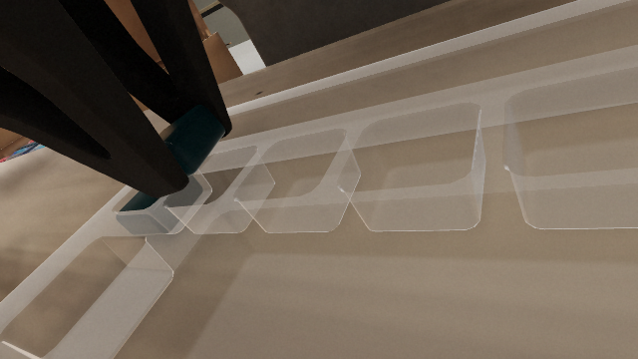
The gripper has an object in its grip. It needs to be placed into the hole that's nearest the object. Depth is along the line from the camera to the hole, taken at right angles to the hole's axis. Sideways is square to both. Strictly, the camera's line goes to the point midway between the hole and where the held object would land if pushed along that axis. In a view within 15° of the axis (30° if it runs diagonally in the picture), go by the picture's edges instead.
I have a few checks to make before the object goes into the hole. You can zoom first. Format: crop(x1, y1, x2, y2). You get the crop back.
crop(70, 50, 250, 230)
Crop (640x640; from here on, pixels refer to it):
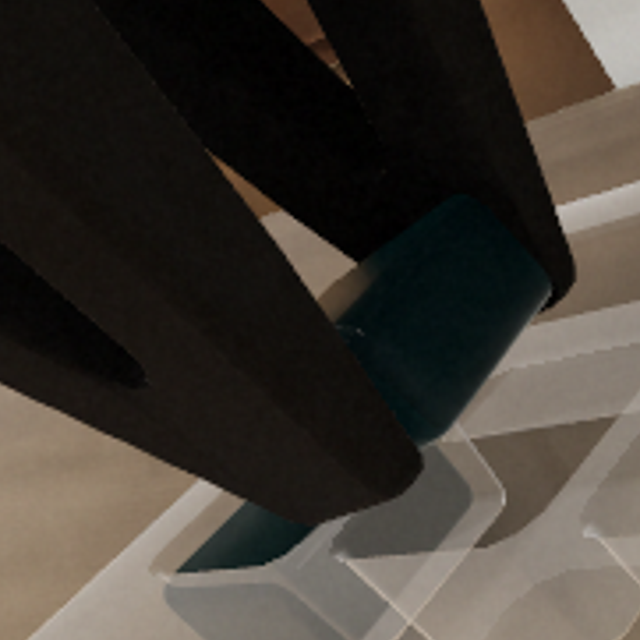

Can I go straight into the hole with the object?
No. Swing the object's upper end 8 degrees to the right and 7 degrees toward the viewer, pivoting on its bottom. Turn it 9 degrees clockwise, as seen from its upper end. Shift the object 1 mm to the right and 2 mm toward the viewer. Then slide it straight in.

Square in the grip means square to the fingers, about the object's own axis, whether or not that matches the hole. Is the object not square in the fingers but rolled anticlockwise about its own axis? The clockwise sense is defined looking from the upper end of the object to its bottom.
Yes

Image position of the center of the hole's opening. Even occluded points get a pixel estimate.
(498, 447)

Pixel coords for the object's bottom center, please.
(435, 399)

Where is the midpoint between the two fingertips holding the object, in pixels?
(456, 402)

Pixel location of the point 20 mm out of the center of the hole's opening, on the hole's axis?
(324, 227)

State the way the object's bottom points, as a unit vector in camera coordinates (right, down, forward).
[0.59, 0.68, 0.44]

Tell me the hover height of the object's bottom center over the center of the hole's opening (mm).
5

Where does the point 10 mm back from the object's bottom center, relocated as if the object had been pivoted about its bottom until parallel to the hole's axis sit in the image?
(348, 292)

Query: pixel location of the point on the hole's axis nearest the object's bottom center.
(457, 395)

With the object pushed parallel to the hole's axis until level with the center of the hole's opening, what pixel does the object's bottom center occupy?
(476, 450)
